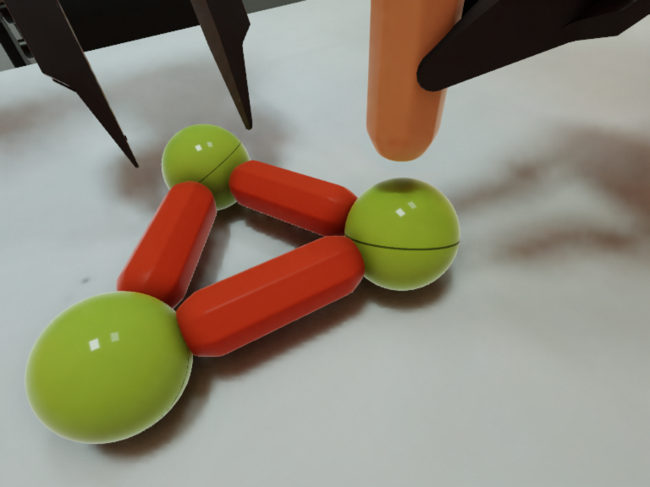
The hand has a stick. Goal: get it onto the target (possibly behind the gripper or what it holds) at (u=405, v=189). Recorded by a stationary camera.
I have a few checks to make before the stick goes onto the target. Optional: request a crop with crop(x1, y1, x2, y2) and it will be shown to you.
crop(240, 0, 510, 270)
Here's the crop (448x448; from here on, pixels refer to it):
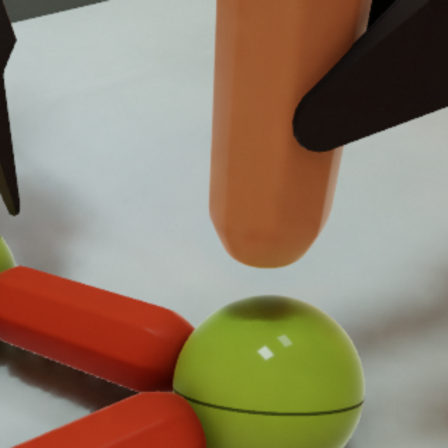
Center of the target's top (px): (273, 314)
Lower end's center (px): (264, 249)
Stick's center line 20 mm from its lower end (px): (279, 121)
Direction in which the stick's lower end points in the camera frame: [0.04, 0.72, 0.70]
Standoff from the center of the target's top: 8 mm
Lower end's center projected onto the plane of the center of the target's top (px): (261, 292)
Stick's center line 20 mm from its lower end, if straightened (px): (274, 122)

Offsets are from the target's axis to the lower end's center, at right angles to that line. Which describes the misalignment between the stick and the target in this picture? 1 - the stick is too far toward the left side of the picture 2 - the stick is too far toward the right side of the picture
1

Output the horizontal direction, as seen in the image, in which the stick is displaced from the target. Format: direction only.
left

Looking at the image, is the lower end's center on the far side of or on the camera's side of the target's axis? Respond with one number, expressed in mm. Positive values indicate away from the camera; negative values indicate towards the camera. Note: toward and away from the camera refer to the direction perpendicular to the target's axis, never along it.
6

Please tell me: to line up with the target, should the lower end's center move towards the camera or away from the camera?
Towards

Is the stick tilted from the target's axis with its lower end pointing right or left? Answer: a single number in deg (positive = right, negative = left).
-2

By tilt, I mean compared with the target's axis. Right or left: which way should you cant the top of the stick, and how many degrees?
Left, 2 degrees
